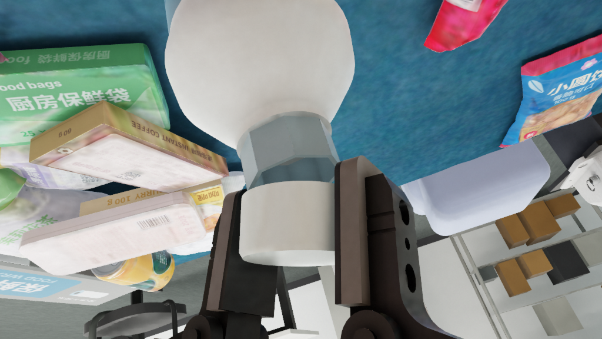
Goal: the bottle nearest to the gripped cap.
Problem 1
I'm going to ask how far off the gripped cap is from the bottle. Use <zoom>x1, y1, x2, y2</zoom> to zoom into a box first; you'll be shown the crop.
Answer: <zoom>200, 90, 370, 260</zoom>
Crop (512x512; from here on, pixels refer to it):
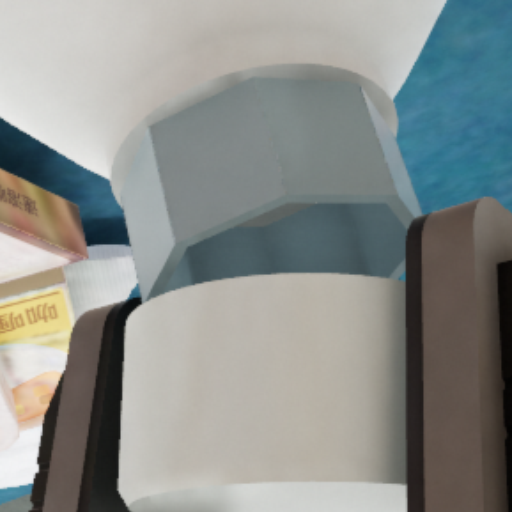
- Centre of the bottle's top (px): x=289, y=272
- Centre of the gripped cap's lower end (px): x=306, y=332
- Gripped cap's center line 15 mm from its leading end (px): x=307, y=483
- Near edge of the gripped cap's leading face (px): x=283, y=273
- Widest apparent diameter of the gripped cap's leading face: 359 px
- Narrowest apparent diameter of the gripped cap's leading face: 104 px
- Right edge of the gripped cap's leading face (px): x=486, y=327
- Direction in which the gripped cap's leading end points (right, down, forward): [-0.01, -0.93, 0.36]
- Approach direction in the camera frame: [-0.25, -0.84, 0.48]
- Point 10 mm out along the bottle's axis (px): x=313, y=359
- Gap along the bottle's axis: 6.7 mm
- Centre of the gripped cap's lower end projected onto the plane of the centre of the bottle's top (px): x=290, y=275
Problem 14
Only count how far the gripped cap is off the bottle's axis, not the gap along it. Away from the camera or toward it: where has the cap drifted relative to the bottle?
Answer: Away from it
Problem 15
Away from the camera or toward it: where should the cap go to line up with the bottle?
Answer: Toward it
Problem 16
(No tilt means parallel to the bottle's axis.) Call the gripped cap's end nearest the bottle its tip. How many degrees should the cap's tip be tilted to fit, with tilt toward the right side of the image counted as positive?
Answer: -14.8°
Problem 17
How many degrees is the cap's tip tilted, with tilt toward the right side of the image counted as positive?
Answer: 14.8°
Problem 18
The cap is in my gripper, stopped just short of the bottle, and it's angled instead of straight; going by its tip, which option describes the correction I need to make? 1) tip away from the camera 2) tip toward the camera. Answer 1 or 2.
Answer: 1
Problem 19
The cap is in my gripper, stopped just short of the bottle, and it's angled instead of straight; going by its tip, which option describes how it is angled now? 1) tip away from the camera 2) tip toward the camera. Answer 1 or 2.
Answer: 2
